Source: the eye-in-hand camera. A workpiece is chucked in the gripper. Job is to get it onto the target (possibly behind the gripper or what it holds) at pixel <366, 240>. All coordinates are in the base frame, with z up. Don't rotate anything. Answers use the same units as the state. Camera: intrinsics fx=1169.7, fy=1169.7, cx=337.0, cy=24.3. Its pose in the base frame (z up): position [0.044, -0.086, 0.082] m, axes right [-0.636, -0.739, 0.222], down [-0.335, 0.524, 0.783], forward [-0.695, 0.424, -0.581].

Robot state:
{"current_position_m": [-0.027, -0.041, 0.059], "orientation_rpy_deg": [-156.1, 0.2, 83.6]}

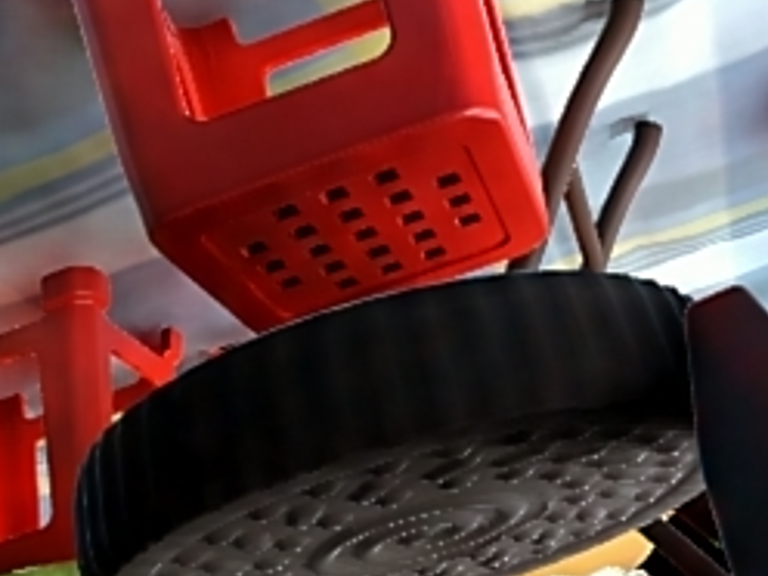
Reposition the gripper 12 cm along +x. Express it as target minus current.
[0.120, 0.000, 0.000]
